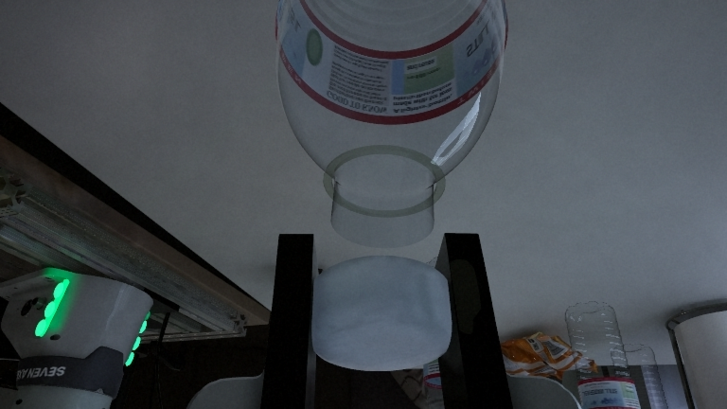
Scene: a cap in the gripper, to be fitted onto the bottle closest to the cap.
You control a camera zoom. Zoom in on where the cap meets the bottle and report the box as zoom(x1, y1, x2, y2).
zoom(260, 140, 480, 360)
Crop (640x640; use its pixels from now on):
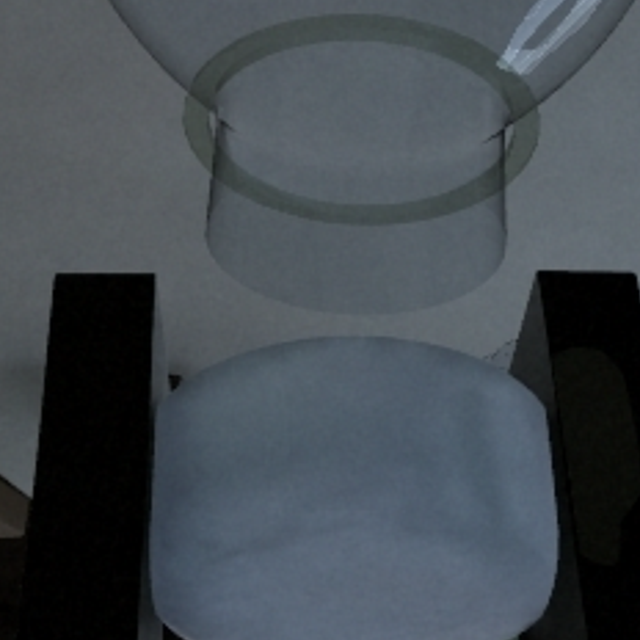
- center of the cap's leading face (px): [347, 444]
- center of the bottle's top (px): [355, 246]
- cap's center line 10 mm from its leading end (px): [351, 580]
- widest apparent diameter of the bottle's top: 301 px
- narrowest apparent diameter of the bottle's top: 151 px
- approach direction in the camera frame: [0.06, -0.84, 0.54]
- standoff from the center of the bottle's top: 14.8 mm
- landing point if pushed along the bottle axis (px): [355, 259]
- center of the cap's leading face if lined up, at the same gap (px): [346, 432]
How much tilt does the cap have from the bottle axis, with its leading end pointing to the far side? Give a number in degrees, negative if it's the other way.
7
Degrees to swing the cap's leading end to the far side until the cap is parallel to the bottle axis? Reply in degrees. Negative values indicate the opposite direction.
-7
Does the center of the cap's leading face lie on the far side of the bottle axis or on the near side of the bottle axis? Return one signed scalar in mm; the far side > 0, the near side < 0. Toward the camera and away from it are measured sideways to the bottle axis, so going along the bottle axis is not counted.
2.0
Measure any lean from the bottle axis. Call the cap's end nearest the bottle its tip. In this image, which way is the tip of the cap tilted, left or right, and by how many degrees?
Left, 4 degrees
